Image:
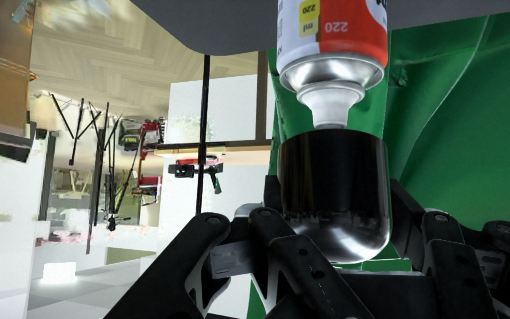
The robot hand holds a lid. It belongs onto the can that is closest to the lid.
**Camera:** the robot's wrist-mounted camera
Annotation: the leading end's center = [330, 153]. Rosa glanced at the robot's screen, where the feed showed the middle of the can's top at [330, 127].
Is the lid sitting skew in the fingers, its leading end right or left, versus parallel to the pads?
Right
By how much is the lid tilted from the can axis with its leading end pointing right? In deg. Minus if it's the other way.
-1
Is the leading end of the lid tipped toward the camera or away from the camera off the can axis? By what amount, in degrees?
Away, 15°
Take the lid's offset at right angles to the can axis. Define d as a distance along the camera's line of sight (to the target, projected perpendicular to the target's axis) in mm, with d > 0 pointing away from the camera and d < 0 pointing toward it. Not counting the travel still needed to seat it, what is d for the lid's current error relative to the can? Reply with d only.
10.3
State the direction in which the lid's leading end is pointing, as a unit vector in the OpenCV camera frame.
[0.07, -0.92, 0.39]
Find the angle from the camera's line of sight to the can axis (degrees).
76°
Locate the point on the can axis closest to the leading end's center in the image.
[330, 149]
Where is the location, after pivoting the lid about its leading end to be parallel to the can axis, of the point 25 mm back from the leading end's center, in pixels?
[330, 203]
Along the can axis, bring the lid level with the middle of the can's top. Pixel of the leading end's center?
[330, 132]
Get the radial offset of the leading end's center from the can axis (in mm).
10.3 mm
